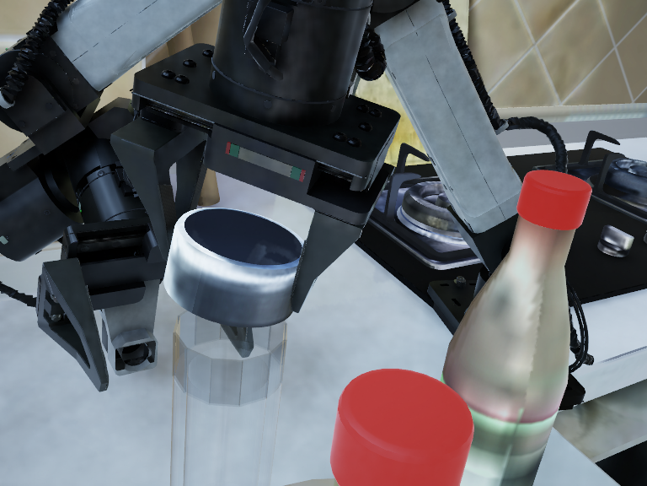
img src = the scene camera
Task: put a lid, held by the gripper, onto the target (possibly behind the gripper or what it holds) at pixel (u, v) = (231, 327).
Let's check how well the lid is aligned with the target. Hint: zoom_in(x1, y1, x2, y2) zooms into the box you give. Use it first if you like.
zoom_in(60, 170, 310, 420)
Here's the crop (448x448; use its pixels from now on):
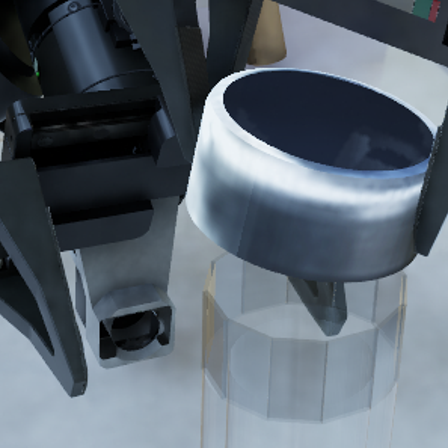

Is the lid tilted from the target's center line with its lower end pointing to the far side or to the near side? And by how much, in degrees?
1° to the near side

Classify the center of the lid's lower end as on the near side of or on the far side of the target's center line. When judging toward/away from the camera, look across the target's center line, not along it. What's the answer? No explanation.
Near side

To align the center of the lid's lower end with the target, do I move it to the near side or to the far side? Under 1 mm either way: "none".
Far side

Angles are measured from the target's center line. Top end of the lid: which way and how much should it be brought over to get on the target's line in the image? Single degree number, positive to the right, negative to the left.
-9°

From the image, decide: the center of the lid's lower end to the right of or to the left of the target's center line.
Left
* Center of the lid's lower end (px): [305, 215]
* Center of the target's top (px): [307, 282]
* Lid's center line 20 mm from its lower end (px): [321, 153]
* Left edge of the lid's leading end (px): [186, 191]
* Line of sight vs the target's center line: 56°
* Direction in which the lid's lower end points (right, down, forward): [-0.27, 0.88, 0.38]

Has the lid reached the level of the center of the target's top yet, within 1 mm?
No
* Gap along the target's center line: 24.9 mm
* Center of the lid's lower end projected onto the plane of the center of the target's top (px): [301, 290]
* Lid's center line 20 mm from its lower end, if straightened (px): [309, 152]
